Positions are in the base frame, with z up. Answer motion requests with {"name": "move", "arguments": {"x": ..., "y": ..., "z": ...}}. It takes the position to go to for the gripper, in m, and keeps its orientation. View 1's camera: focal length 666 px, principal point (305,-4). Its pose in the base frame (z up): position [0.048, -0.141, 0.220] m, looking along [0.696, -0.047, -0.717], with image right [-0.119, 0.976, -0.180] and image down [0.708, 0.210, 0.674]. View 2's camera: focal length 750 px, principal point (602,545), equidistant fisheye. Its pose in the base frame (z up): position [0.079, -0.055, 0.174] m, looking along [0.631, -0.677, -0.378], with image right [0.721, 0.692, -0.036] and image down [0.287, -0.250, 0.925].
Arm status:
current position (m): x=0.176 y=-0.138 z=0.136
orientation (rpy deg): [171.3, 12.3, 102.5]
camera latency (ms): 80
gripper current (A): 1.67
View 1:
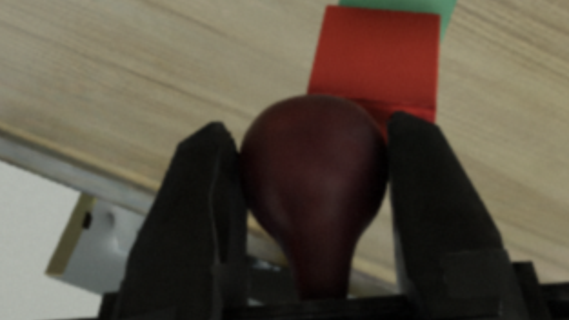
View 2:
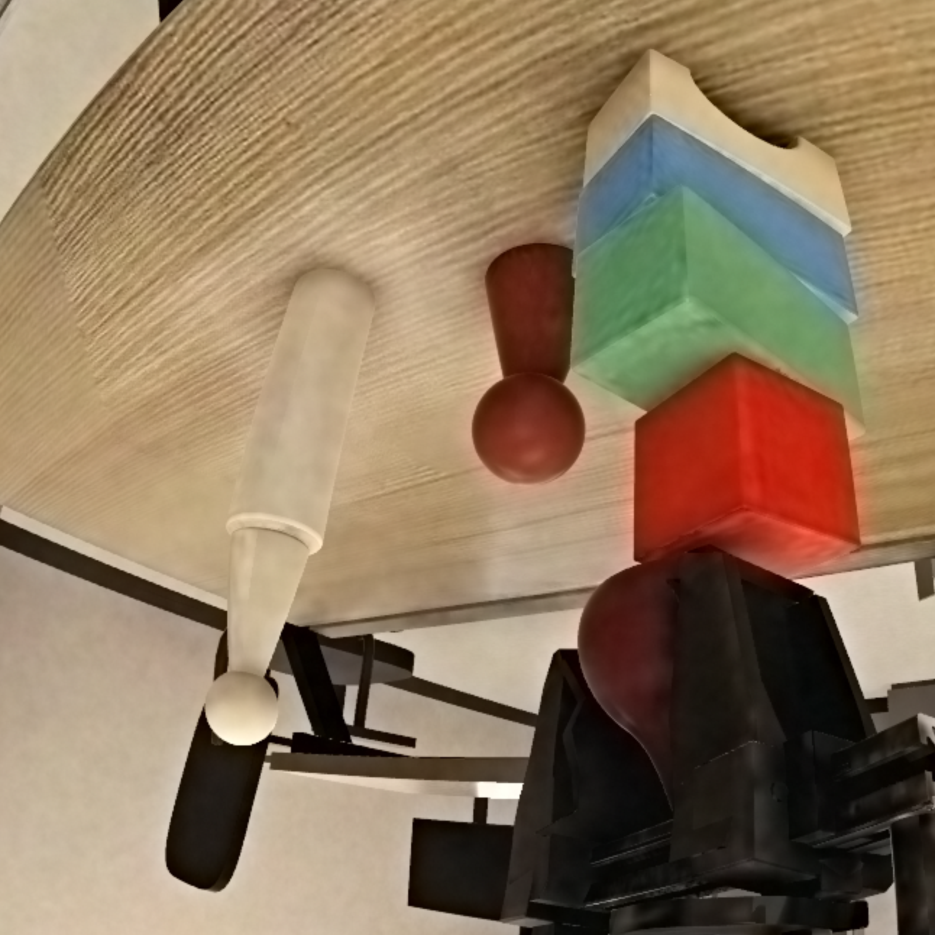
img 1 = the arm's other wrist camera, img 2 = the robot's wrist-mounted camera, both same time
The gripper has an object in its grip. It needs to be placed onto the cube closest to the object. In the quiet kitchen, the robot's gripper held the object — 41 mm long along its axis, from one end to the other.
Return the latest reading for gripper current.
1.67 A

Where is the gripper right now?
x=0.176 y=-0.138 z=0.136
